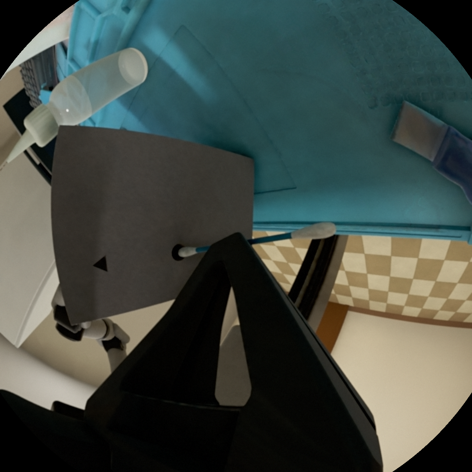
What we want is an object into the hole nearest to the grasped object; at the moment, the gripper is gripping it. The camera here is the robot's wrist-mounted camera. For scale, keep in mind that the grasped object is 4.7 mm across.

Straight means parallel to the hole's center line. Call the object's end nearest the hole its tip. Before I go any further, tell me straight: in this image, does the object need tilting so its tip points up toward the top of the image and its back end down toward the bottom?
Yes

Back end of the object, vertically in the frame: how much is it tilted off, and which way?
16°, up

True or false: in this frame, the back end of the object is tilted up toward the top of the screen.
True
